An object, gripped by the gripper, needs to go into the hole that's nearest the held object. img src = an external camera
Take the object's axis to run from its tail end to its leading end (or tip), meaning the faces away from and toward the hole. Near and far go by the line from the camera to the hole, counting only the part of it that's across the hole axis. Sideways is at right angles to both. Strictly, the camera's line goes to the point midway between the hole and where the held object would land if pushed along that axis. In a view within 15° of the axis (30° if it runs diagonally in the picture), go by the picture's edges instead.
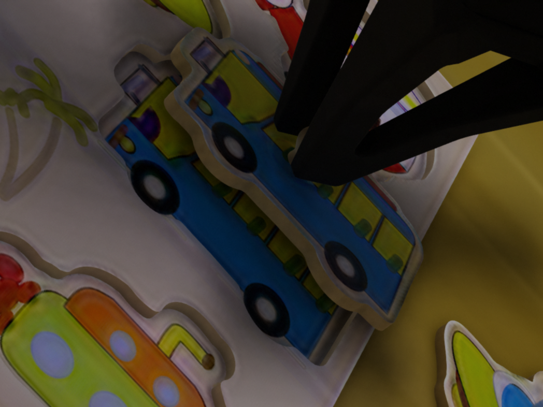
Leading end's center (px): (287, 174)
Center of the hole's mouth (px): (235, 194)
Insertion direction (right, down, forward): [-0.67, 0.48, 0.56]
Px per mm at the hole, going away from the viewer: 2.6
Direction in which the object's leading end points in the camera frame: [-0.69, 0.55, 0.47]
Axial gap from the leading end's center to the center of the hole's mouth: 4.2 mm
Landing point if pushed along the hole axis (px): (275, 183)
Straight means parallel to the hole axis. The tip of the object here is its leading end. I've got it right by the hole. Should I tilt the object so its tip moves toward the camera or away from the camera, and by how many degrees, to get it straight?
Tip away from the camera, 6°
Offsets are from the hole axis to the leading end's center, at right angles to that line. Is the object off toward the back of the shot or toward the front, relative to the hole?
Toward the back
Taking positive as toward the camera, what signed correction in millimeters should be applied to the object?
+15.4 mm
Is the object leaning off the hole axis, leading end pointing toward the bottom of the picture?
Yes
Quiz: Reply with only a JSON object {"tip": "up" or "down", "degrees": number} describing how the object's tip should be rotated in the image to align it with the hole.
{"tip": "up", "degrees": 2}
